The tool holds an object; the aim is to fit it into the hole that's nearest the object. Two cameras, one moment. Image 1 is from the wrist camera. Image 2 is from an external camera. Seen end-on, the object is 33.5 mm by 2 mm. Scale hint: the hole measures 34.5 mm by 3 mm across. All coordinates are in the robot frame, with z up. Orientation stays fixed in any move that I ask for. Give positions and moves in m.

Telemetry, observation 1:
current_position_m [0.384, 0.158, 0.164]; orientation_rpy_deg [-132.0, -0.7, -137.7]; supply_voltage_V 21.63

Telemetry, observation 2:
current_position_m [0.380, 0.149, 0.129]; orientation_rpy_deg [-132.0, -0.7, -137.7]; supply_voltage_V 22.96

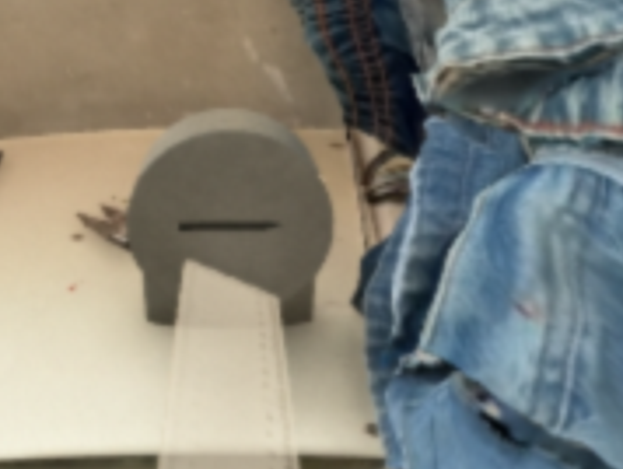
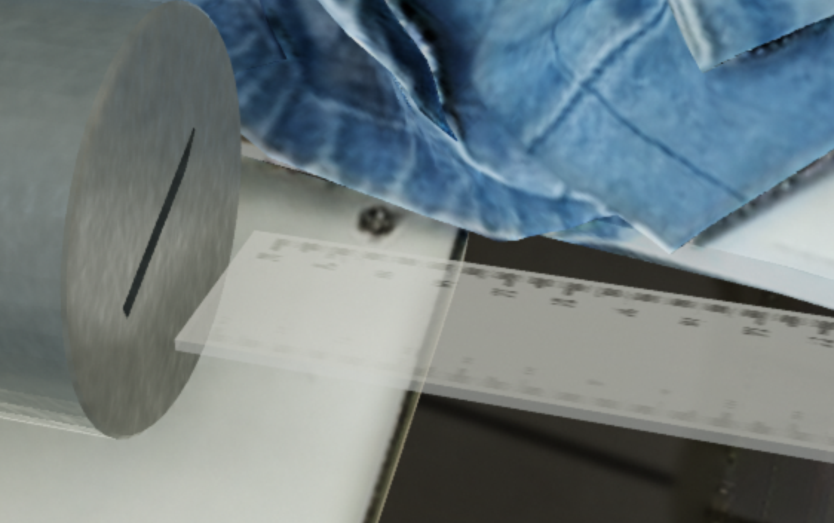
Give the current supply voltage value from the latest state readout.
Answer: 22.96 V
